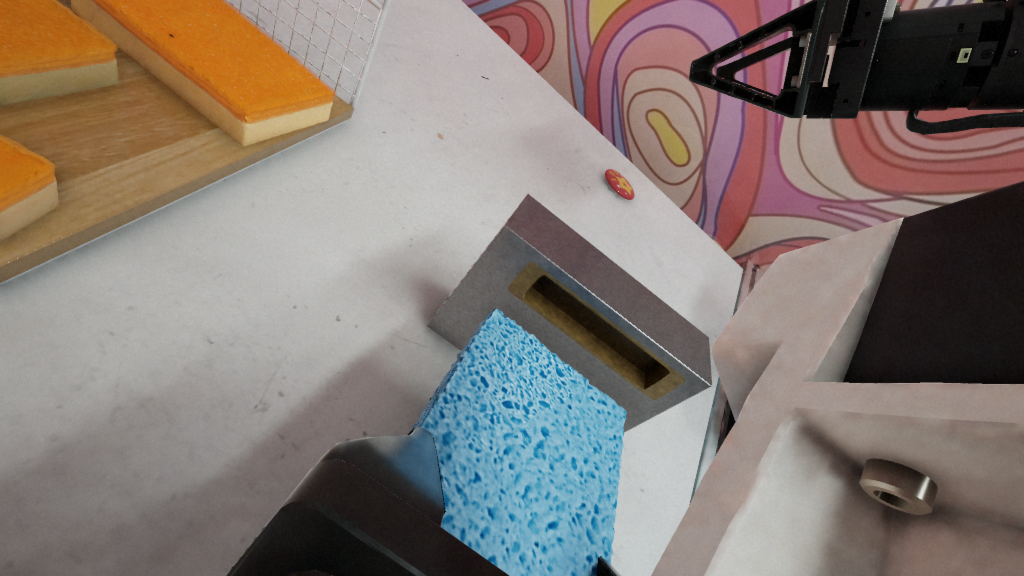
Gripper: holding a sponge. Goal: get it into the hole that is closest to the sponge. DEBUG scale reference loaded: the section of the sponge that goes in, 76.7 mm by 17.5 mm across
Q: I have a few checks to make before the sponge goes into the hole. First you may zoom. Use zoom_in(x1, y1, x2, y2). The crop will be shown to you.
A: zoom_in(340, 36, 880, 576)
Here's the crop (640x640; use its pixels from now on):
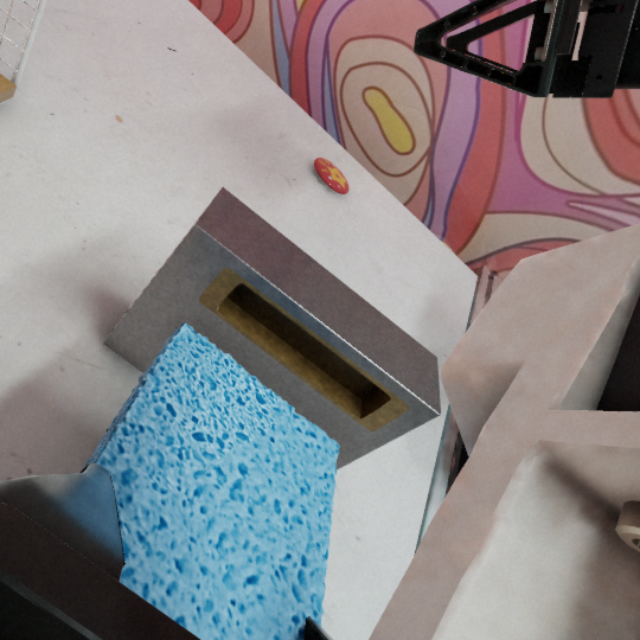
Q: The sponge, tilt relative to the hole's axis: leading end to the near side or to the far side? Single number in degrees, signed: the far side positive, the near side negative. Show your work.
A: Leading end at [251, 392]
50 mm back along its center line: [216, 497]
If it were straight, that would be at [212, 506]
The difference has a component of 9.0 px to the near side
At about 1.84 px/mm, that's 9.0 / 1.84 = 4.9 mm
Its rear end leans asin(4.9 / 50) = 6° that way, so its leading end points to the far side
So: 6
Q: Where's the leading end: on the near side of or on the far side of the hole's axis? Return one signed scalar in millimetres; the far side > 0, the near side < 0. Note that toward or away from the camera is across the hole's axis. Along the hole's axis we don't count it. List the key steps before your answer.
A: Leading end at [251, 392], hole at [303, 353]
Gap along the axis ≈ 22.9 mm
Pushed straight in, it lands at [265, 354]
Its miss has a component of 12.0 px to the far side
Scale that way ≈ 1.83 px/mm
Offset = 12.0 / 1.83 = 6.6 mm
So: 6.6
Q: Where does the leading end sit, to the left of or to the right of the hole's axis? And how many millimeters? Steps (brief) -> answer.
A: Leading end at [251, 392], hole at [303, 353]
Gap along the axis ≈ 22.9 mm
Pushed straight in, it lands at [265, 354]
Its miss has a component of 37.0 px left
Scale that way ≈ 2.49 px/mm
Offset = 37.0 / 2.49 = 14.9 mm
So: Left, 14.9 mm
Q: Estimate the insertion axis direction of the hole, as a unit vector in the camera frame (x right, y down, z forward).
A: [0.31, -0.55, 0.77]
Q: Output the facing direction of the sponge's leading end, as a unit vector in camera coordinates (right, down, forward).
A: [0.29, -0.48, 0.83]
